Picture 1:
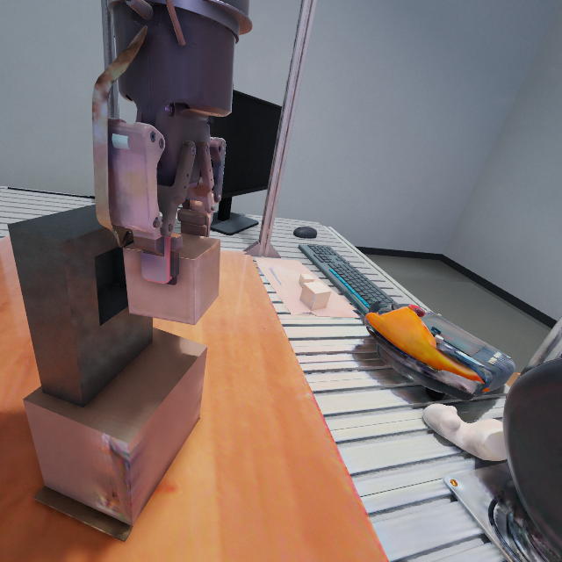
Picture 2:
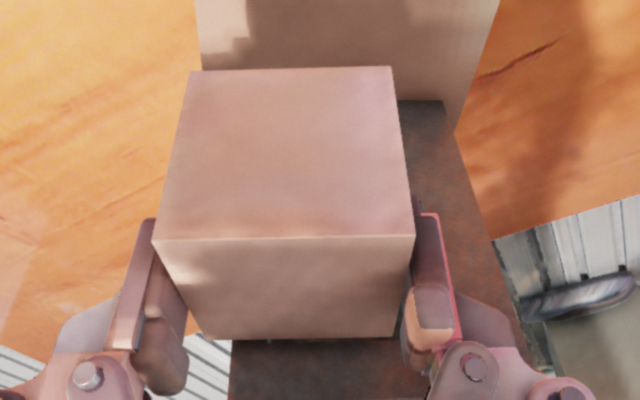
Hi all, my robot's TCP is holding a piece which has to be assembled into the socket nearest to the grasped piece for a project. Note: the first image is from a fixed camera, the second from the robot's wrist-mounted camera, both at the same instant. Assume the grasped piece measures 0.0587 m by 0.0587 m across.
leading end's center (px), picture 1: [145, 269]
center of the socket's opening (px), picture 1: [124, 277]
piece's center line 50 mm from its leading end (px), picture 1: [199, 278]
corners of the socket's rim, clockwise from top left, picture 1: [94, 256], [146, 234], [146, 293], [99, 326]
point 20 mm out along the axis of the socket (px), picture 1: [145, 284]
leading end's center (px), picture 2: [300, 257]
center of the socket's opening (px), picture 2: [353, 263]
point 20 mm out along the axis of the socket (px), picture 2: [358, 228]
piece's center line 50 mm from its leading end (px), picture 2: [289, 163]
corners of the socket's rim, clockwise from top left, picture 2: [270, 201], [420, 200], [454, 339], [266, 343]
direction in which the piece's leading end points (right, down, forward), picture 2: [0.03, 0.60, 0.80]
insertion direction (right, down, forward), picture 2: [-0.04, 0.67, 0.74]
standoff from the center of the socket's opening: 6.6 mm
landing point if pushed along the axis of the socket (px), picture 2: [300, 268]
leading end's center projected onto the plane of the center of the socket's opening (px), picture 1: [139, 267]
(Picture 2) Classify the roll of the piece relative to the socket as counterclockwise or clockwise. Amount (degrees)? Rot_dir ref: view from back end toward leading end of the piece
clockwise, 2 deg
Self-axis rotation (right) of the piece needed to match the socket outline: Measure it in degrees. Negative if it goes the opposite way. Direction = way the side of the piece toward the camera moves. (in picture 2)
2
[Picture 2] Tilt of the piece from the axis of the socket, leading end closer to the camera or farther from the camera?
farther
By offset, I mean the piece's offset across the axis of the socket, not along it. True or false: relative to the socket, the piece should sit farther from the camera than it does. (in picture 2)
True
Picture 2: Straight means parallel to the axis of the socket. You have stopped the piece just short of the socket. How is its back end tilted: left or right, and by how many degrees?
Left, 3°
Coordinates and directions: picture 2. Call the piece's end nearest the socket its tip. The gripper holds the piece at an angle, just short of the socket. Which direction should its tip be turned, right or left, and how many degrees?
Left, 3 degrees
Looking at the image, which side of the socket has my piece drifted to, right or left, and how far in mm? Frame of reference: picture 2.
Left, 19.0 mm
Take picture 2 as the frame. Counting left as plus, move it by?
-19.0 mm
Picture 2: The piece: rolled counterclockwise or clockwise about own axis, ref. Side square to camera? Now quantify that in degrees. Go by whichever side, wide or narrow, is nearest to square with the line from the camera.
clockwise, 7 deg
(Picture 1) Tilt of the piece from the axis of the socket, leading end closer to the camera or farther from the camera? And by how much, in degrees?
closer, 1 deg
